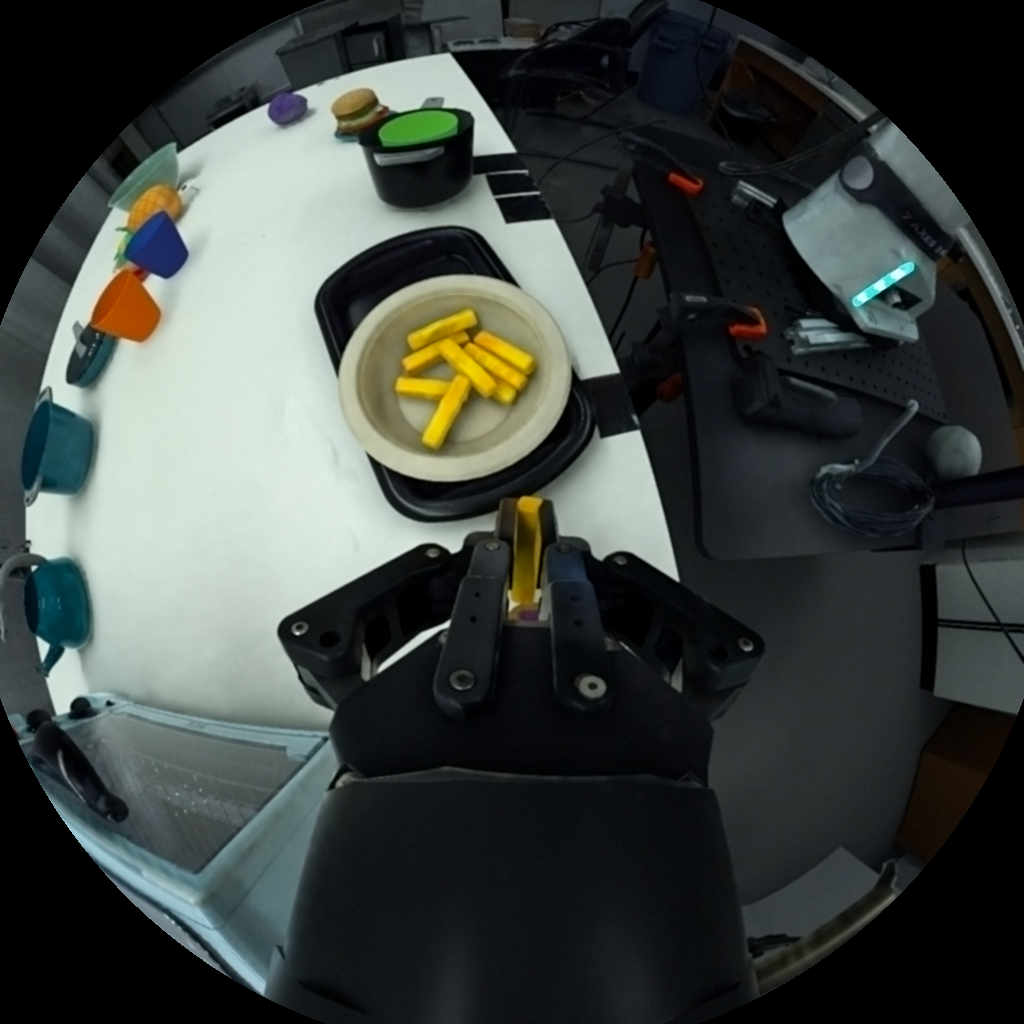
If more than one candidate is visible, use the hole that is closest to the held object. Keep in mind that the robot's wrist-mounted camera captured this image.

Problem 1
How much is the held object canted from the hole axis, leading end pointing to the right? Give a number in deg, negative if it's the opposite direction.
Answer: +1
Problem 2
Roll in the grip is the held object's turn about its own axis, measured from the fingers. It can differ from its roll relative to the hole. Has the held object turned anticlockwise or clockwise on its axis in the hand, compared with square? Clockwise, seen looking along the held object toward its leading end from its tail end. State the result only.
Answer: Clockwise
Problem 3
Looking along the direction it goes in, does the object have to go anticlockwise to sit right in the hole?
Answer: Yes
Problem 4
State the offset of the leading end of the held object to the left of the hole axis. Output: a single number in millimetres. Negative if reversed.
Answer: +7.1
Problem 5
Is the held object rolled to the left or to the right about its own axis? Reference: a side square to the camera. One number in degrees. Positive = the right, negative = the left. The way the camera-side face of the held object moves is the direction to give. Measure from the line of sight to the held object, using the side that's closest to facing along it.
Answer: -11
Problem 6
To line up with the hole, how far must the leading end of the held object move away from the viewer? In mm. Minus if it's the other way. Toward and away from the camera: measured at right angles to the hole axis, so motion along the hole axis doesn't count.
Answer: +4.8
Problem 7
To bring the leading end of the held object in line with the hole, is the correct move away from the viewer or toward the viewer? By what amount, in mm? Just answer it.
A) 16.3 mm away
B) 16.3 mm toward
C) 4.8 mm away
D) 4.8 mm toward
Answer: C
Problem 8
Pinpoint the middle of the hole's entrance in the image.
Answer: [534, 620]
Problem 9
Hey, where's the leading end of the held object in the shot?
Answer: [523, 598]
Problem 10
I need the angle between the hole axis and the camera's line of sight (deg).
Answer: 45°
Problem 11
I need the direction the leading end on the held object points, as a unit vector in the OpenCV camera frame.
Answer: [-0.05, 0.88, 0.47]
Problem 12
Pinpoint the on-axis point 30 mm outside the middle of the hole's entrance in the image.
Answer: [540, 577]
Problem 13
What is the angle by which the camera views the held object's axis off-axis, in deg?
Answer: 49°
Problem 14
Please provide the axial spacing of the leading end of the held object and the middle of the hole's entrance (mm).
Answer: 19.2 mm
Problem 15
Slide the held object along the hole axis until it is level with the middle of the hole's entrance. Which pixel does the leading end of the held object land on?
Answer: [520, 625]
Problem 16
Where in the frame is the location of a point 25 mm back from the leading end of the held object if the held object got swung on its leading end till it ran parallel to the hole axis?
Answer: [527, 557]
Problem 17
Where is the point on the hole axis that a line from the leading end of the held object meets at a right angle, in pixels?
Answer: [538, 593]
